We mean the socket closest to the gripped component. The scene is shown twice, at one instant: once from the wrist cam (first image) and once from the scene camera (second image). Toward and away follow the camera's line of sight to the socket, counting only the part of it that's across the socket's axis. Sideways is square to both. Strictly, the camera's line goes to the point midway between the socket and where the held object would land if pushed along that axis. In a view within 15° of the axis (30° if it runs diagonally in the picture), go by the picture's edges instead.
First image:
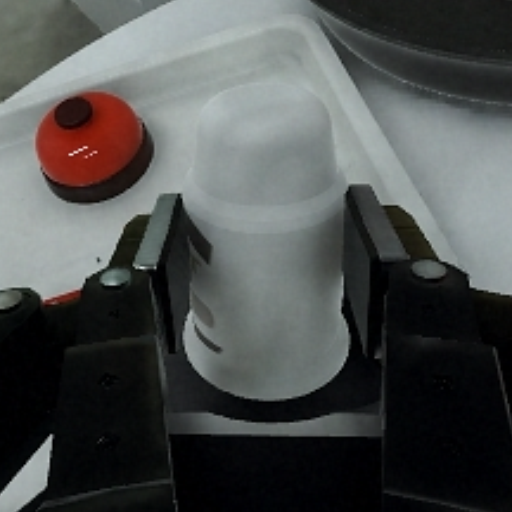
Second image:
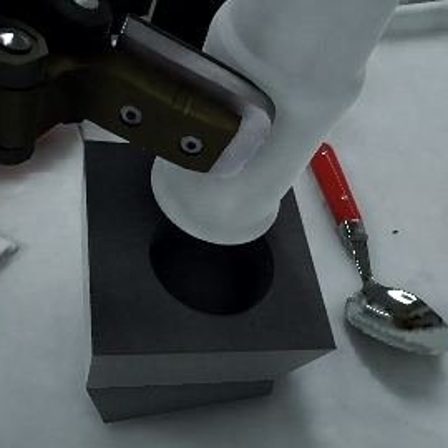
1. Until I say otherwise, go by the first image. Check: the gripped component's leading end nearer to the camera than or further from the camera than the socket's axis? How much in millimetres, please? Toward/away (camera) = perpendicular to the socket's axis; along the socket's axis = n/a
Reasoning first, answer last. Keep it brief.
The first image: leading end at (265, 333), socket at (323, 345)
The second image: leading end at (215, 187), socket at (213, 255)
Let g be the gap along the axis, d the offset away from the first image's camera, and s the offset to the right in the first image
s ≈ -16.8 mm
In the first image it looks 0.8 mm out along the axis: 0.69 g + 0.72 d + 0.05 s = 0.8
In the second image it looks -11.7 mm across the axis (right is positive): 0.99 d + 0.12 s = -11.7
Solving: g = 12.6 mm, d = -9.8 mm
Answer: 9.8 mm nearer
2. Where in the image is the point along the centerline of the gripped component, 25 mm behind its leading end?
(264, 263)
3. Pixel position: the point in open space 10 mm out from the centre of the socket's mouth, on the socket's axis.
(325, 321)
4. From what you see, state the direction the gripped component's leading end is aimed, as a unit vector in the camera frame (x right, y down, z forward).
[0.07, 0.86, 0.51]
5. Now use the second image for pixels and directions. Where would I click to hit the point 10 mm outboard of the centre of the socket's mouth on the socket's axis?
(222, 239)
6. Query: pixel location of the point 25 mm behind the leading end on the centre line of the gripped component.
(246, 129)
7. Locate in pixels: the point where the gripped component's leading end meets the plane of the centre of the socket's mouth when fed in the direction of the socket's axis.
(204, 210)
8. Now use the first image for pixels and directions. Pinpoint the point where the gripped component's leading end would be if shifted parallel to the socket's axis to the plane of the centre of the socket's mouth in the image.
(264, 363)
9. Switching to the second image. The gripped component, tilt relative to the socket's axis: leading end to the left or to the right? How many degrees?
1 deg left
